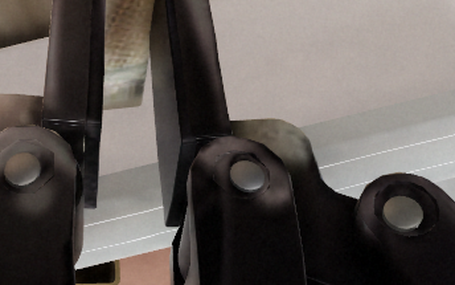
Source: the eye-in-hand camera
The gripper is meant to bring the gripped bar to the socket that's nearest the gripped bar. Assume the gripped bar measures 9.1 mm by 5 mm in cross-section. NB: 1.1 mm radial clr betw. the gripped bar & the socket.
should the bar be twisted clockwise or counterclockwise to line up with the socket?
clockwise
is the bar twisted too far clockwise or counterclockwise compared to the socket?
counterclockwise
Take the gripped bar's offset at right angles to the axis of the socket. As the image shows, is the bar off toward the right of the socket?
Yes
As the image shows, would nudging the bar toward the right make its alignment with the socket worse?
Yes
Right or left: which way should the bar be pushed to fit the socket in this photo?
It should be pushed to the left.
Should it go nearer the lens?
Yes
